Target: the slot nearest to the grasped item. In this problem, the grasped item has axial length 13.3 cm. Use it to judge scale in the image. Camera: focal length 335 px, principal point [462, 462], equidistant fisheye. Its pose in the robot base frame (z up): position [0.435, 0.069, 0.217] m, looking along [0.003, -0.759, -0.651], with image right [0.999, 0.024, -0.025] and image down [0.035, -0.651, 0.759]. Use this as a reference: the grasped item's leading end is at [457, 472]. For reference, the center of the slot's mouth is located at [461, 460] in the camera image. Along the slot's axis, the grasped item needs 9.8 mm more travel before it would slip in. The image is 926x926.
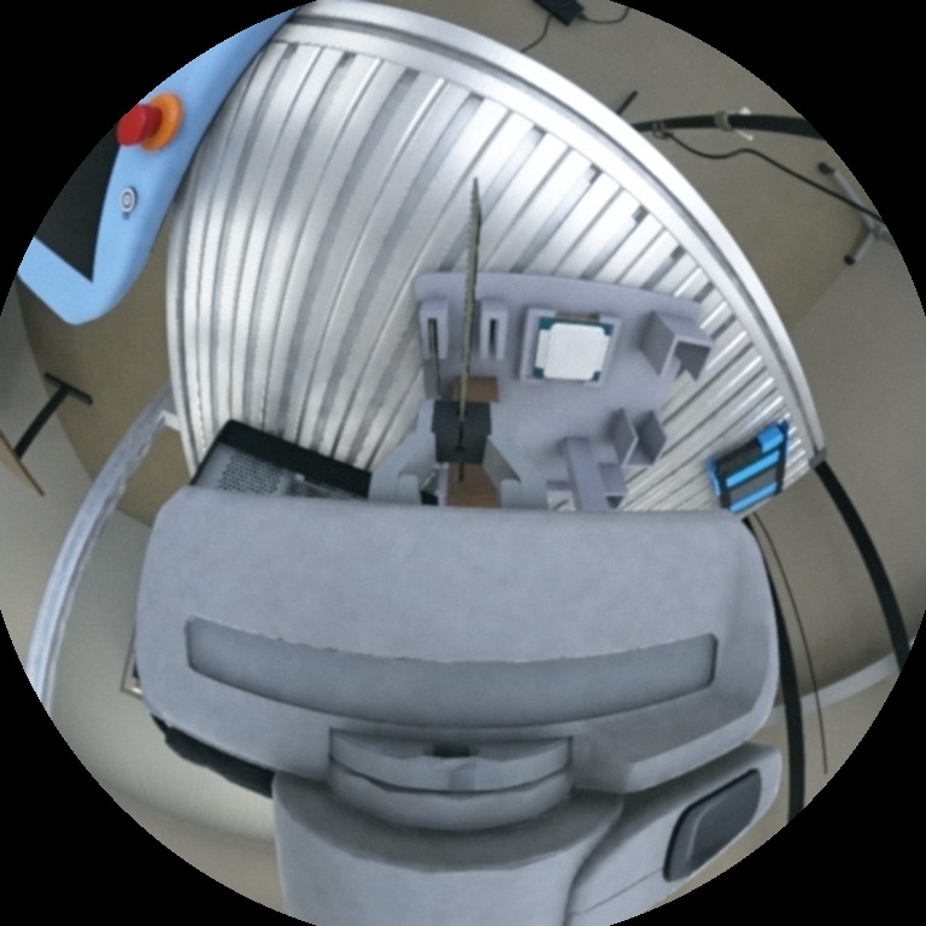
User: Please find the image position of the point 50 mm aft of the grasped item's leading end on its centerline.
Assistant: [461, 409]

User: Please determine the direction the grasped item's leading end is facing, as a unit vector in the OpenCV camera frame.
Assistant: [-0.04, 0.52, 0.85]

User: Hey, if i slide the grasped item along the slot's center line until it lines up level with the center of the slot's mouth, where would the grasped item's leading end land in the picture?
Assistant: [457, 484]

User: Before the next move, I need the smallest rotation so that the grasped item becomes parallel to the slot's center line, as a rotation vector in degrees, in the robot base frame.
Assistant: [-9, 0, 3]

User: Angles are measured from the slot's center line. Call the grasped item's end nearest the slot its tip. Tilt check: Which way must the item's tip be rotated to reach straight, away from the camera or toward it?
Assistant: The tip must be rotated 9.1° toward the camera.

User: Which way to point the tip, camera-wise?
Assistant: Toward the camera.

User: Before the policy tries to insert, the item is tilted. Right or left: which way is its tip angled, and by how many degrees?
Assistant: Left, 2.5 degrees

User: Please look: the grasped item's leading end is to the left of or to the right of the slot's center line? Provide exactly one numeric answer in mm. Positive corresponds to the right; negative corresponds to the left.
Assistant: -2.3

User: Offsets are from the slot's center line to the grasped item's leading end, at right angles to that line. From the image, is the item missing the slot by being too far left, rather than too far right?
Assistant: Yes

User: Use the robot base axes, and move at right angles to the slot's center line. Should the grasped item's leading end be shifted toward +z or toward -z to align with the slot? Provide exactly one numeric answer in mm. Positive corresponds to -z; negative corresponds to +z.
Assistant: +17.1

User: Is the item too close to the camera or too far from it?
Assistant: Too close

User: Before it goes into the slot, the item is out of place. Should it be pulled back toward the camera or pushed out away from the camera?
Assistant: Pushed out

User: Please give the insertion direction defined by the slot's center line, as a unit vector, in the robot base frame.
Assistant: [0.03, -1.00, 0.00]

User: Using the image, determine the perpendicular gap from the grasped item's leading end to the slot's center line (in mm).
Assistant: 17.2 mm
